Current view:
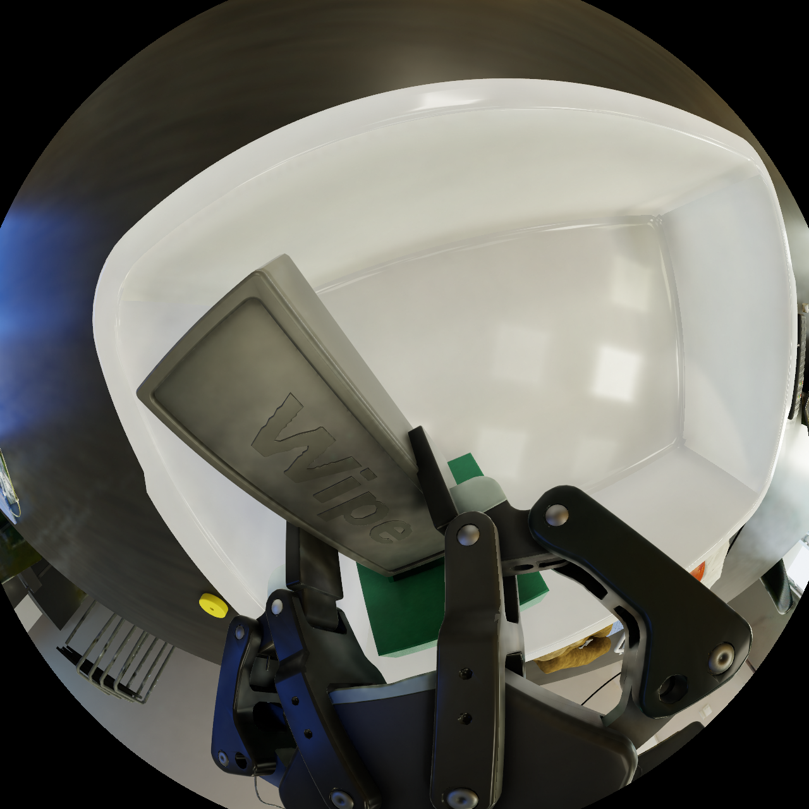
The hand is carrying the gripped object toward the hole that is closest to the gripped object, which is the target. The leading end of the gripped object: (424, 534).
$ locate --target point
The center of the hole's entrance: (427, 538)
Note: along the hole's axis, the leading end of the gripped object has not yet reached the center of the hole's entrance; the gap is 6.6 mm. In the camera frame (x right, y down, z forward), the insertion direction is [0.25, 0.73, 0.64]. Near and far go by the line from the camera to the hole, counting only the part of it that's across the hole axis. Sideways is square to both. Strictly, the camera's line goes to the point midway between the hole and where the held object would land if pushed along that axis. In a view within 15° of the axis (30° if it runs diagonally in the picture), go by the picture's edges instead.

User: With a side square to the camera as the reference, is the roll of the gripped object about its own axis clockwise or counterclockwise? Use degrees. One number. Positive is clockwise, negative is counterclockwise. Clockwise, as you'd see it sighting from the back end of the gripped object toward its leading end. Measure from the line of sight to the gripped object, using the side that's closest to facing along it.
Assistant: 30
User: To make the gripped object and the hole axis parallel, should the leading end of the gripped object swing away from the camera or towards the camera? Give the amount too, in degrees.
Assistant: away, 5 degrees
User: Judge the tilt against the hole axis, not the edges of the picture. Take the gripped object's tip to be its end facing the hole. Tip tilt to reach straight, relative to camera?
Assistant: 5° away from the camera.
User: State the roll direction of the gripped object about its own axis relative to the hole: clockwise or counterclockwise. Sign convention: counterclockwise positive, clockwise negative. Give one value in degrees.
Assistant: -4
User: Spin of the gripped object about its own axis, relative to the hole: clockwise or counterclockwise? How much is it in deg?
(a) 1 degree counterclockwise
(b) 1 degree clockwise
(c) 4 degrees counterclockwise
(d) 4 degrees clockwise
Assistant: d
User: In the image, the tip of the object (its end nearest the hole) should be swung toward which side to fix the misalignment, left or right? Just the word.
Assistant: left
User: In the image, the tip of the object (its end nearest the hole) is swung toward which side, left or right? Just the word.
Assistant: right
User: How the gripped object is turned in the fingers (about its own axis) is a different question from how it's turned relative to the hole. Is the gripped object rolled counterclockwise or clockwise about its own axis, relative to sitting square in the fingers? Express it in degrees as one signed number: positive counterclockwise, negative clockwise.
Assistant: -2
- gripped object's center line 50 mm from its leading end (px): (365, 482)
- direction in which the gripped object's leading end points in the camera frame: [0.47, 0.67, 0.58]
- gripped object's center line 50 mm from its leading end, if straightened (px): (395, 476)
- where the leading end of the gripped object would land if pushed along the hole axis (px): (426, 539)
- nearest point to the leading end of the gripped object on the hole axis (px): (424, 533)
